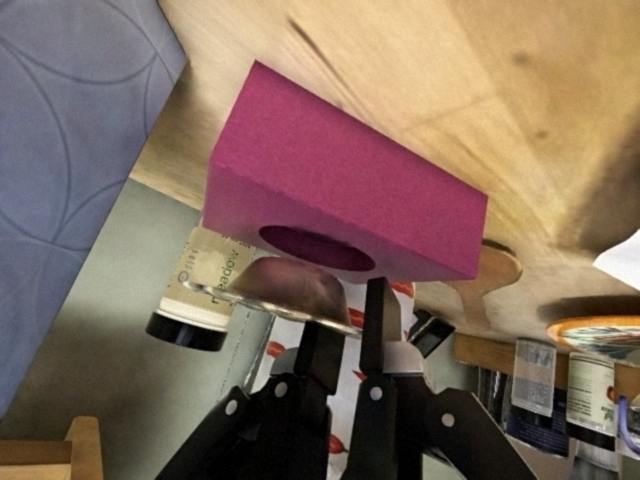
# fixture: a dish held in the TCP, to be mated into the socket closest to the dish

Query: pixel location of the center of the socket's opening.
(316, 251)

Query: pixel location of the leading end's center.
(300, 268)

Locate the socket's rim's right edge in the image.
(373, 269)

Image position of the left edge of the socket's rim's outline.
(258, 233)

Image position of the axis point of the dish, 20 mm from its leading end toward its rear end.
(288, 309)

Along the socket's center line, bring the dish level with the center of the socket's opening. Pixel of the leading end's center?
(307, 247)
